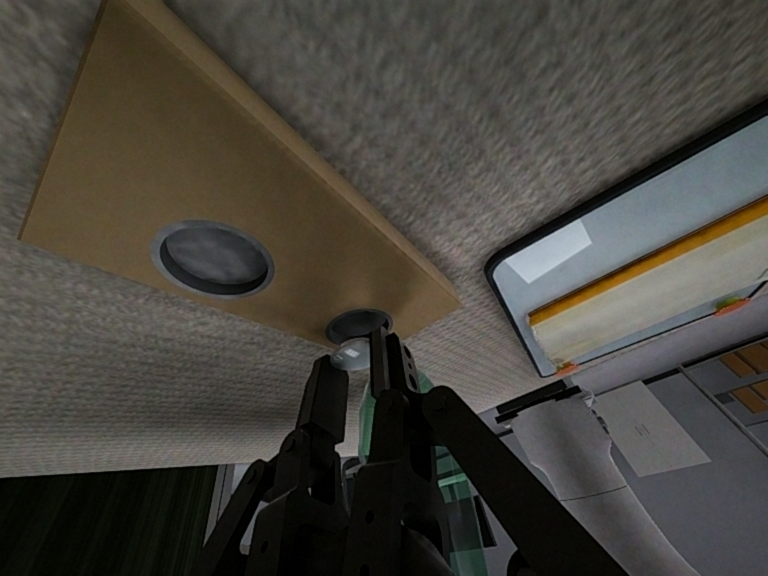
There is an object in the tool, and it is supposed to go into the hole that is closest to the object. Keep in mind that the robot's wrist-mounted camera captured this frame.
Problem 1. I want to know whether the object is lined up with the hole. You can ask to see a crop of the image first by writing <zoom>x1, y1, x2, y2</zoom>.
<zoom>300, 270, 420, 390</zoom>
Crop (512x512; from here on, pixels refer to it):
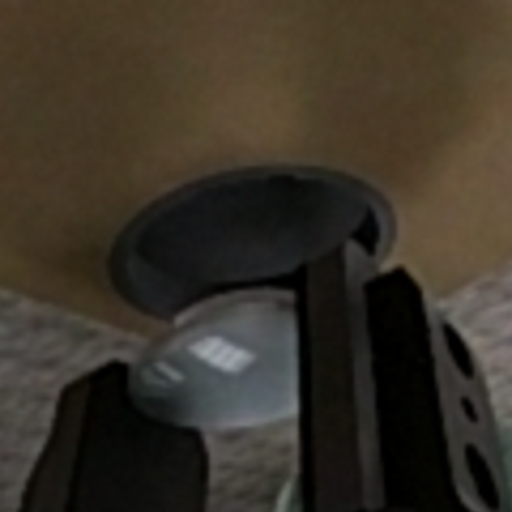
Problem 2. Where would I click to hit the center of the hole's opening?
[256, 254]
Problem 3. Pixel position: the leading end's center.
[242, 327]
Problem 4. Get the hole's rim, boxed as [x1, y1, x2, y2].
[127, 176, 379, 320]
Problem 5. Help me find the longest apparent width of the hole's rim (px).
255
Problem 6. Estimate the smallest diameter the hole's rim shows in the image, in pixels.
138
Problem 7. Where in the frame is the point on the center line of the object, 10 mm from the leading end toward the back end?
[254, 401]
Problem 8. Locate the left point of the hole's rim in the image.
[129, 276]
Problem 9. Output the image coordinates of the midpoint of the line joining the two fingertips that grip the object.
[248, 394]
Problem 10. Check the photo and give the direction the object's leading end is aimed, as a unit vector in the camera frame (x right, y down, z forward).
[-0.22, -0.75, 0.63]
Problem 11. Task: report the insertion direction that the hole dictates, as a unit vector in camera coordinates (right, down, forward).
[-0.20, -0.73, 0.65]
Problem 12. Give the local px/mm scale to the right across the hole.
7.4
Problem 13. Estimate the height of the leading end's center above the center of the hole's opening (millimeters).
11.8
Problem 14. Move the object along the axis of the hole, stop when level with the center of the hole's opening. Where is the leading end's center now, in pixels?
[231, 249]
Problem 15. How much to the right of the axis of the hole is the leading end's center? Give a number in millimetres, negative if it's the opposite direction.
-3.2
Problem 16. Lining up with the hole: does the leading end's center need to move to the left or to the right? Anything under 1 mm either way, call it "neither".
Right
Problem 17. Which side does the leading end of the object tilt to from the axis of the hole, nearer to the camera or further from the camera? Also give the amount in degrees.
2° nearer
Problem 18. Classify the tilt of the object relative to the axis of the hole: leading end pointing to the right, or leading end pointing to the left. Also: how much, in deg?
1° left
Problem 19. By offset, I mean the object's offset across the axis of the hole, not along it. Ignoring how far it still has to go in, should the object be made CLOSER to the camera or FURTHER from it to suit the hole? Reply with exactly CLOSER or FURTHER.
FURTHER
